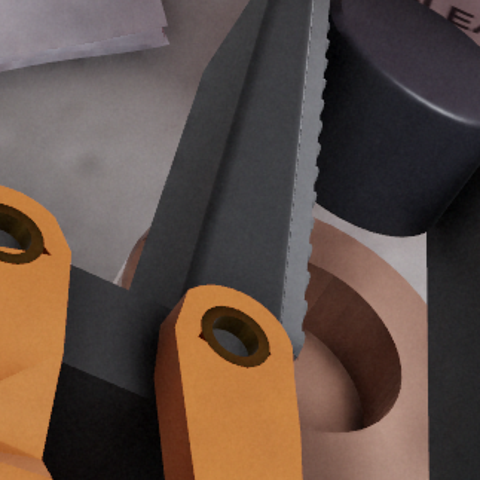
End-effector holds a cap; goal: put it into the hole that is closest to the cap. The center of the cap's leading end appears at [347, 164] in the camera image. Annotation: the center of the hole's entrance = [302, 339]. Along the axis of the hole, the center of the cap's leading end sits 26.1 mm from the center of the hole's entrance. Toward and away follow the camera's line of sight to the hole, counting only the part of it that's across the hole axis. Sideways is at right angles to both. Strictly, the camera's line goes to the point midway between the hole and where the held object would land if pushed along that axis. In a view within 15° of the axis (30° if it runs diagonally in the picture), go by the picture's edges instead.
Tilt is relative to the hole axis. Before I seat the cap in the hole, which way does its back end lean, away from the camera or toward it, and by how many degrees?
Away from the camera, by 7.8 degrees.

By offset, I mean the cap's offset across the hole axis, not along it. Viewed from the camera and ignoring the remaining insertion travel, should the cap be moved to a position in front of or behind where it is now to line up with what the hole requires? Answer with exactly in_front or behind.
in_front

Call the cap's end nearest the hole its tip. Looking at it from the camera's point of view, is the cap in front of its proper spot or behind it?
behind

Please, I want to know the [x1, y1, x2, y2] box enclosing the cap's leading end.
[255, 94, 436, 239]

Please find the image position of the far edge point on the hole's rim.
[341, 279]

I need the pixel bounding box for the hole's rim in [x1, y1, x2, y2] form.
[199, 252, 401, 432]

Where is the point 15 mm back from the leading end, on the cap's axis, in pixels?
[412, 73]

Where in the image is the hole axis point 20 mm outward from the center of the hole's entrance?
[373, 239]

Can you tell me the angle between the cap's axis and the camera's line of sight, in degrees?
63.0°

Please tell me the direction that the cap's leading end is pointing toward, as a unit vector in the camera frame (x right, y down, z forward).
[-0.54, 0.73, 0.43]

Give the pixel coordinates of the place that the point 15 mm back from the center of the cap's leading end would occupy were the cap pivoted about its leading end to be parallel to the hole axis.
[405, 78]

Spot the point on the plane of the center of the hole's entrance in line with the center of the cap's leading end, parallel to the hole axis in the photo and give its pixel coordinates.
[257, 298]

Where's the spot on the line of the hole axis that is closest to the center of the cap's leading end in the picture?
[396, 207]
